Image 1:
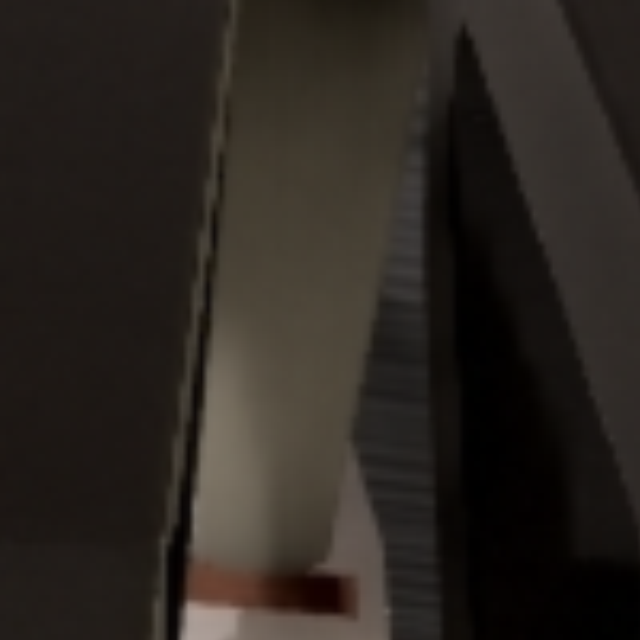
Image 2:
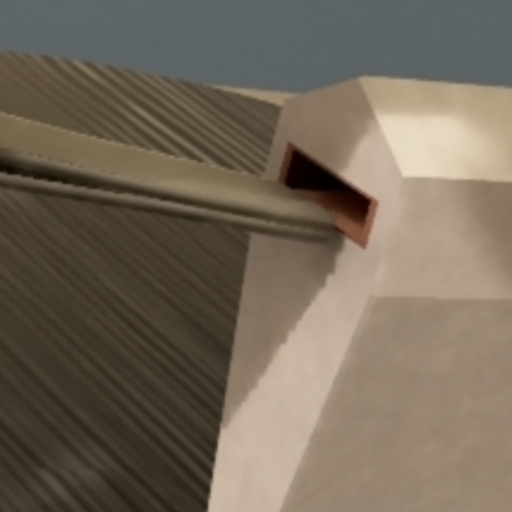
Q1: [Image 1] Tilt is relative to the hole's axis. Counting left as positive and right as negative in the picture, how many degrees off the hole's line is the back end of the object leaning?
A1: 3°
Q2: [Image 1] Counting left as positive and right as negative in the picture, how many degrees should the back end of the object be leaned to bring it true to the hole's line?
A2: -3°
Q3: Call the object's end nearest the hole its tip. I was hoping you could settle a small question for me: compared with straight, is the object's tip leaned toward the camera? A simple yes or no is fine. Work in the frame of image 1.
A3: No
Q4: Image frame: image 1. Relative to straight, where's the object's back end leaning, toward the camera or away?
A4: It's leaning toward the camera.
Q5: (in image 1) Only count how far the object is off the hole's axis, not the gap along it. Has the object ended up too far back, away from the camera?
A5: Yes
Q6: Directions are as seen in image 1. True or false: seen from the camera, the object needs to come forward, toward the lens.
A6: True
